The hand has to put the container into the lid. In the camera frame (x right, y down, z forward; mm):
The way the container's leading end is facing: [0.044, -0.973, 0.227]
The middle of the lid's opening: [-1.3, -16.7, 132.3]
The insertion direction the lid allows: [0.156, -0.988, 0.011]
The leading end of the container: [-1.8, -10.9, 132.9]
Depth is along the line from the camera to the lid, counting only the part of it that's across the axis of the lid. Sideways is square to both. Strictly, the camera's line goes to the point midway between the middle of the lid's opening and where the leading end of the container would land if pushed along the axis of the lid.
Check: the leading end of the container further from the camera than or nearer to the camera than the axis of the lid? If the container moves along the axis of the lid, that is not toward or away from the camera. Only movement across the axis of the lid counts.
Further
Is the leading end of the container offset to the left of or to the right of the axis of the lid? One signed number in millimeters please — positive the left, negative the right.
0
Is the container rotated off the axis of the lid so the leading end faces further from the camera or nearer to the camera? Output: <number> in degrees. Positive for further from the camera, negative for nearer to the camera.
+13
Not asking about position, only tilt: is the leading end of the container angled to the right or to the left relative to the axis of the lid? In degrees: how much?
Left, 6°
